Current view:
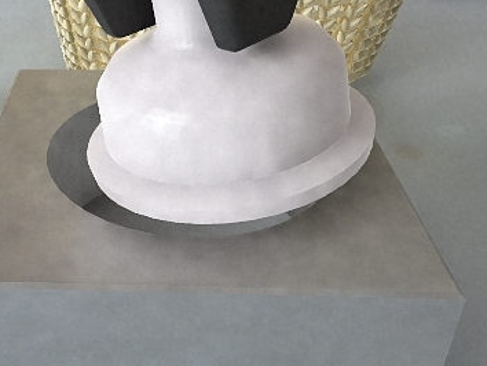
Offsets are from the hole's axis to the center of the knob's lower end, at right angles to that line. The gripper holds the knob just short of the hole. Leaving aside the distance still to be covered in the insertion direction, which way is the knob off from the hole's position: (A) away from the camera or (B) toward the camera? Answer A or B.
B
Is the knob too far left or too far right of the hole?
right
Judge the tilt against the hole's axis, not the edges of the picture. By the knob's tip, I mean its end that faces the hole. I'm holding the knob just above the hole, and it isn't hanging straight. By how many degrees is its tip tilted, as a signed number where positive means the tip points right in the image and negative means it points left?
11°
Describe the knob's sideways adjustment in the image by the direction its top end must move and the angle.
Right, 11°
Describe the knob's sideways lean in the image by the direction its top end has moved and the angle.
Left, 11°
